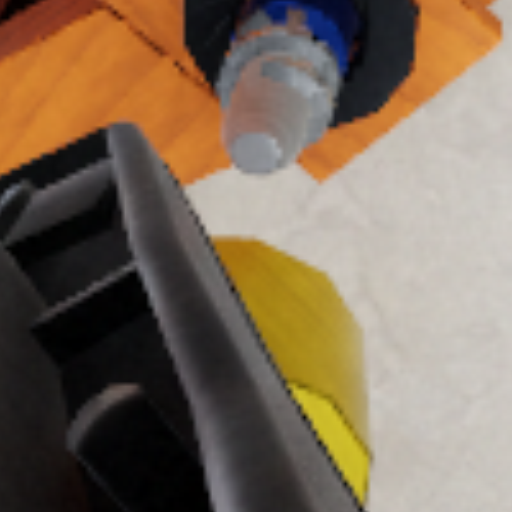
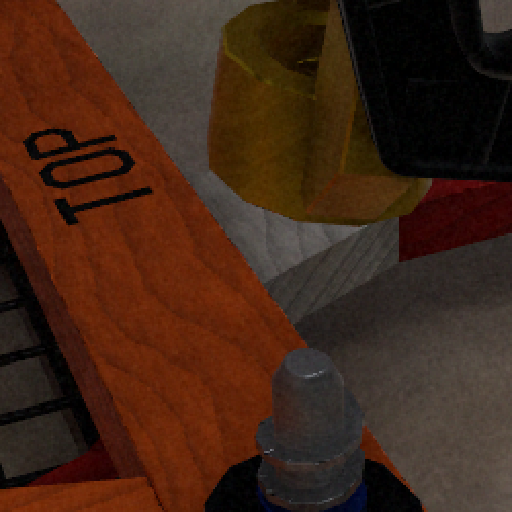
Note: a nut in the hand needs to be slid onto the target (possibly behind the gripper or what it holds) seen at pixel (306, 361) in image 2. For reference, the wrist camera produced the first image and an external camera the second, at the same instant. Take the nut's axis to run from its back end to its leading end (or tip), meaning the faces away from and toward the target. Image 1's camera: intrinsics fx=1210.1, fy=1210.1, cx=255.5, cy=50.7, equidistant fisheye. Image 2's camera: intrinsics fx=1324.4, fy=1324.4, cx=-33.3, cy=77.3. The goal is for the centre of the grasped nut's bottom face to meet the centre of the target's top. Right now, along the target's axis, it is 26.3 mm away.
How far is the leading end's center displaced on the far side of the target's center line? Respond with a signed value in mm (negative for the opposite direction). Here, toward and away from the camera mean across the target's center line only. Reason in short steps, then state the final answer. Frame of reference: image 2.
Image 2: leading end at (315,166), target at (306,361)
Image 1: leading end at (214,351), target at (255,155)
Let g be the gap along the axis, d the offset away from image 2's camera, and s the offset to the right in image 2
s ≈ 1.6 mm
In image 2 it looks 19.7 mm out along the axis: 0.77 g + 0.64 d = 19.7
In image 1 it looks 15.1 mm out along the axis: 0.59 g - 0.63 d - 0.51 s = 15.1
Solving: g = 26.2 mm, d = -0.7 mm
Final answer: -0.7
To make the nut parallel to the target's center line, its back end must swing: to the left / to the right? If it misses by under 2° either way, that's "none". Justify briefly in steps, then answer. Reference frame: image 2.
Leading end at (315,166)
10 mm back along its center line: (330,81)
If it were straight, that would be at (312,80)
The difference has a component of 18.4 px to the right
At about 10.42 px/mm, that's 18.4 / 10.42 = 1.8 mm
Its back end leans asin(1.8 / 10) = 10° that way, so its leading end points to the left
Final answer: Left
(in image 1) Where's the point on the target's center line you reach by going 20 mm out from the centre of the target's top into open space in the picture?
(208,293)
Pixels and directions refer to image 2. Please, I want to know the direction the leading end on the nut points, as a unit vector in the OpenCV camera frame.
[-0.03, 0.87, 0.48]
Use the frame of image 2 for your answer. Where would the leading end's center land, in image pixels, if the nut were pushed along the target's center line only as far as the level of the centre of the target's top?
(321,367)
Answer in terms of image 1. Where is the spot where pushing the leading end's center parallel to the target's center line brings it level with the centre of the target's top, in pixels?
(275,159)
